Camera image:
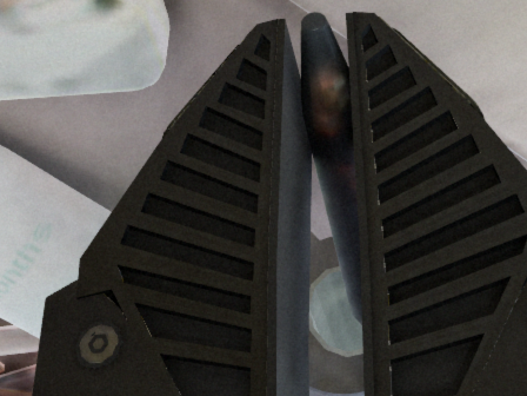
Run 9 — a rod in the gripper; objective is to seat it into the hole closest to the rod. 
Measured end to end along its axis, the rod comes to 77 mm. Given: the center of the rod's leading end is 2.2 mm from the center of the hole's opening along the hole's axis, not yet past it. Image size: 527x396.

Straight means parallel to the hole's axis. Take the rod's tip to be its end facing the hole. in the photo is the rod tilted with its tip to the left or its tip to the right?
left
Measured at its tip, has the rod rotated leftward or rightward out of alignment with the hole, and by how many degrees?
Leftward, 2°
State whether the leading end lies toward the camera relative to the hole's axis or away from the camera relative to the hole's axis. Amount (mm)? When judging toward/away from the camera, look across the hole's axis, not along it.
Toward, 2 mm
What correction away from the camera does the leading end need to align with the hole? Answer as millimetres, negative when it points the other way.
2
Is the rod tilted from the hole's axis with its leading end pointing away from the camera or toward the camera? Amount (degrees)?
Toward, 5°
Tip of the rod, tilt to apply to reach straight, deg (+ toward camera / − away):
-5°
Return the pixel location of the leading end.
(376, 306)
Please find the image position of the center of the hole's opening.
(347, 309)
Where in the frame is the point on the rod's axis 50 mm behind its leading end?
(339, 137)
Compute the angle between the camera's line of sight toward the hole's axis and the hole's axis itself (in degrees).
26°
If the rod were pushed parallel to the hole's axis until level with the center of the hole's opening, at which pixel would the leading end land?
(377, 311)
